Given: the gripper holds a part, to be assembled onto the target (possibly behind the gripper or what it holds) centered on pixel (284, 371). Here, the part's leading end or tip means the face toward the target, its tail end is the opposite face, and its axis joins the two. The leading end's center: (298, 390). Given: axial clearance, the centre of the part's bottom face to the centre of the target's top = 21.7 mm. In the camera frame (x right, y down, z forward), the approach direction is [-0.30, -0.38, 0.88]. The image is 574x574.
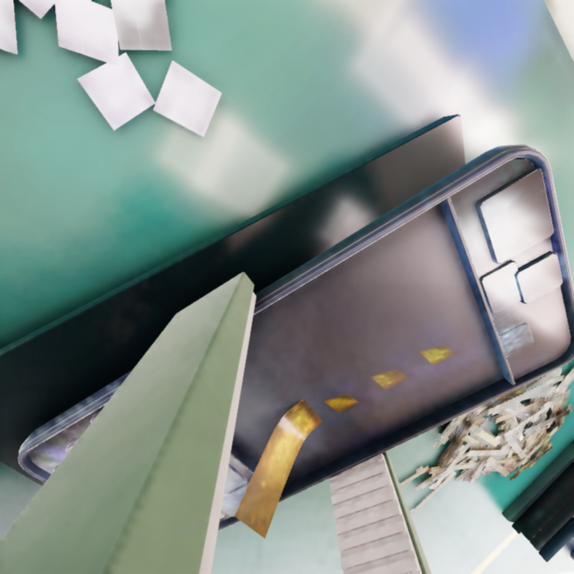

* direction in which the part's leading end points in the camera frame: [-0.09, -0.41, 0.91]
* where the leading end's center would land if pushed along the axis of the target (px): (280, 352)
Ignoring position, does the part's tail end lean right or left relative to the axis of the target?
left
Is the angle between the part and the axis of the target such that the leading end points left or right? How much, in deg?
right, 12°
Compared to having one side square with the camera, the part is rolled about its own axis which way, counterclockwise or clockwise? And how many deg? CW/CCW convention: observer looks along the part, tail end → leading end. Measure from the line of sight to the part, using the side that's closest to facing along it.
counterclockwise, 24°
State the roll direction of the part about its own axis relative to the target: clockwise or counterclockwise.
counterclockwise
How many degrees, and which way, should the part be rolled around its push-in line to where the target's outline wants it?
8° clockwise.
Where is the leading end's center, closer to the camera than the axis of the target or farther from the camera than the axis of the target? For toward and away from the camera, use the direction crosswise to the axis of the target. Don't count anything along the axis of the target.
closer
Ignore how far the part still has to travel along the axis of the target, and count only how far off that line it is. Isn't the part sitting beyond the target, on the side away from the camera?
No
